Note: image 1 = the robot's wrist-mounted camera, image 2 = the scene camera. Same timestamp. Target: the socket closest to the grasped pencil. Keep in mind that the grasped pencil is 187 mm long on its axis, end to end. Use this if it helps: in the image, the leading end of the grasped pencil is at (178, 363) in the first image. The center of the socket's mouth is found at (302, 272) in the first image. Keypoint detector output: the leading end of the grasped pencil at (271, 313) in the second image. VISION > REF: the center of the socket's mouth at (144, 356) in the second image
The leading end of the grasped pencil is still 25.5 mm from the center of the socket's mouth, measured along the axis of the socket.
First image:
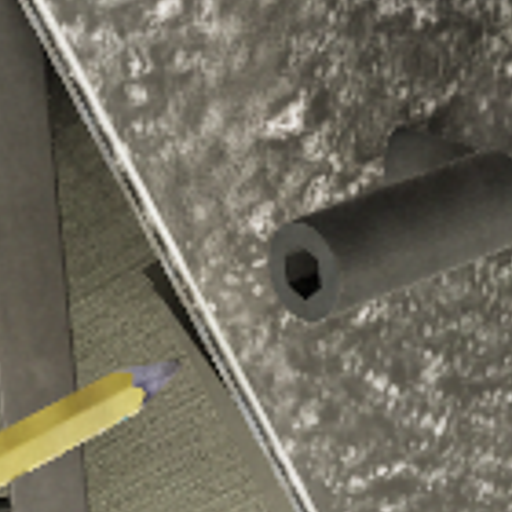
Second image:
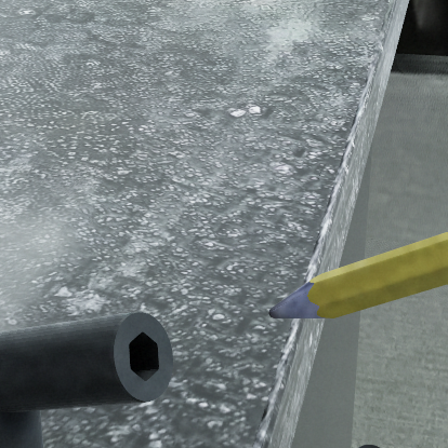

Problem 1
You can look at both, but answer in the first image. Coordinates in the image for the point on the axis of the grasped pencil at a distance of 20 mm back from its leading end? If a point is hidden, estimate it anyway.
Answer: (77, 418)

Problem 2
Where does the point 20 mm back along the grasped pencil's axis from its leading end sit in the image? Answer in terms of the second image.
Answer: (372, 281)

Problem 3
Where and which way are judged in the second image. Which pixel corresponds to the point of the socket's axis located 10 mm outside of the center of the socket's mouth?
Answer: (187, 351)

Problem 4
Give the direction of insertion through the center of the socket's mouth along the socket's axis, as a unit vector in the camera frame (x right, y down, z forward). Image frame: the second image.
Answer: [-0.69, 0.17, 0.71]

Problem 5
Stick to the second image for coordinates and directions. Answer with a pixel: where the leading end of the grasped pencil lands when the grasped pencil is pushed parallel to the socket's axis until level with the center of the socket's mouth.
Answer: (156, 328)

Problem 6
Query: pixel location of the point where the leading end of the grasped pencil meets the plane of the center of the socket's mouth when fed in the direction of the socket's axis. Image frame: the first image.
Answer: (317, 310)

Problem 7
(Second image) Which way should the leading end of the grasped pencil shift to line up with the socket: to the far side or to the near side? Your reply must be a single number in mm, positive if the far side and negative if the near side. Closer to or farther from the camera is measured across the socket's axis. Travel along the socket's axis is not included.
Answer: -4.4

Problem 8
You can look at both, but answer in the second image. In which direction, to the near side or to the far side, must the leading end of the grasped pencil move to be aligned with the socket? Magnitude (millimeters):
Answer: 4.4 mm to the near side

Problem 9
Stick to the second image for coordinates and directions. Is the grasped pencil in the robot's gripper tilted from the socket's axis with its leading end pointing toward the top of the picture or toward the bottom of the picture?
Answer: Down

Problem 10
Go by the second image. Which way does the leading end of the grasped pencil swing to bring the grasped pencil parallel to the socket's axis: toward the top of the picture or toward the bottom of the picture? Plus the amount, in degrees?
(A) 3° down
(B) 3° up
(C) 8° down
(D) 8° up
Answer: D

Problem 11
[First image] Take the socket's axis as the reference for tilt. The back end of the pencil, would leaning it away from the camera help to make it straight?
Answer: Yes

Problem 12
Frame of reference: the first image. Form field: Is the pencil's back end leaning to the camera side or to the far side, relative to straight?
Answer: The back end leans 6° to the camera side.
